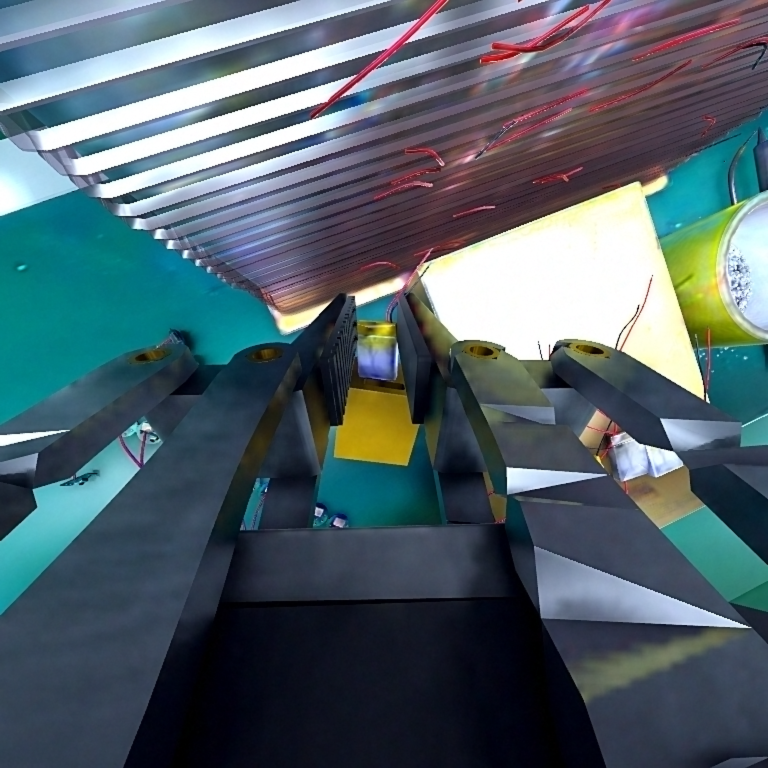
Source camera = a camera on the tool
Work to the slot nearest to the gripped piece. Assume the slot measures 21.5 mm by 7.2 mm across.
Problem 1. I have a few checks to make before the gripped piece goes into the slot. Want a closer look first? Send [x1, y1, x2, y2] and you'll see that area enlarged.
[240, 190, 480, 430]
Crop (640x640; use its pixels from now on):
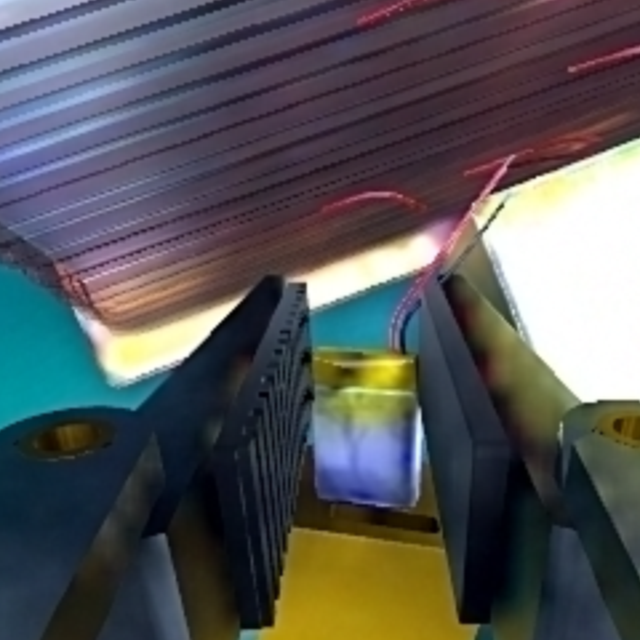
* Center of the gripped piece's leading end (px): (367, 499)
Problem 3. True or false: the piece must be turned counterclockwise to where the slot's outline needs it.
True
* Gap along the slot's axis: 1.7 mm
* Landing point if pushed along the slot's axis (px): (366, 507)
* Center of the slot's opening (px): (385, 518)
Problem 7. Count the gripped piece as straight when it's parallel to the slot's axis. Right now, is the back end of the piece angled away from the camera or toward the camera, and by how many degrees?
Toward the camera, 2 degrees
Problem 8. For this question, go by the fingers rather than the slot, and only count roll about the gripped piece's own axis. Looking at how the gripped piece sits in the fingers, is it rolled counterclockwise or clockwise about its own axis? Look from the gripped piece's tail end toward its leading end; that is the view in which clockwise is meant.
Clockwise
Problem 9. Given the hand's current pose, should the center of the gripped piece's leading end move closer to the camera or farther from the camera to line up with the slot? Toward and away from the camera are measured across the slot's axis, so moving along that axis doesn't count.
Closer
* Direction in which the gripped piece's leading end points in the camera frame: [0.01, 0.88, 0.48]
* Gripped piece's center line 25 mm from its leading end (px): (365, 374)
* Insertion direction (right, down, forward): [-0.17, 0.88, 0.45]
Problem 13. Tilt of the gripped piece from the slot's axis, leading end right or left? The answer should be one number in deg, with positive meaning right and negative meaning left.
10
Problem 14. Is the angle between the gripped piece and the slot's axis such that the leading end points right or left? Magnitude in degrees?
10° right
